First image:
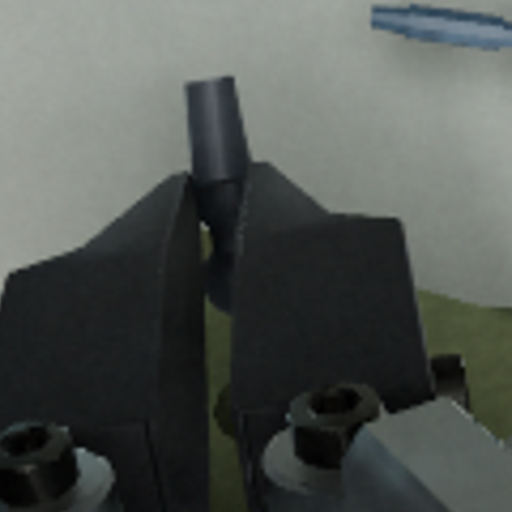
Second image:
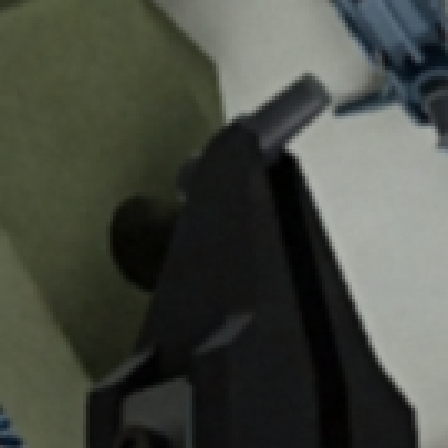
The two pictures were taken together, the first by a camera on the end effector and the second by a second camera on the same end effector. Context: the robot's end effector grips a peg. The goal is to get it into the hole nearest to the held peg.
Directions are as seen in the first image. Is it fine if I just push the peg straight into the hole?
No. Swing the peg's rear end 12° left and 22° closer to the camera, pivoting on its leading end. Move the peg 4.1 mm closer to the camera. Then slide it straight in.
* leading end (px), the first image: [244, 315]
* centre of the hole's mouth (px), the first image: [278, 396]
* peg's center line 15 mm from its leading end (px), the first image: [221, 162]
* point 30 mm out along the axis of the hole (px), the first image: [181, 139]
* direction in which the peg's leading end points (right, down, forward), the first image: [0.15, 0.96, 0.22]
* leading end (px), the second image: [183, 198]
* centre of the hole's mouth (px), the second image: [152, 243]
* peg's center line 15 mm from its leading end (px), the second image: [269, 129]
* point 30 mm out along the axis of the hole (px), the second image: [306, 181]
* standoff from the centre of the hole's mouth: 7.5 mm
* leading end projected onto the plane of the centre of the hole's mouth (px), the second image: [149, 212]
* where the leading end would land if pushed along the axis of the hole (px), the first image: [266, 374]
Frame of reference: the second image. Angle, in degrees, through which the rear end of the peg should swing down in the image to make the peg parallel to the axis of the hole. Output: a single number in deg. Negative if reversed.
+14
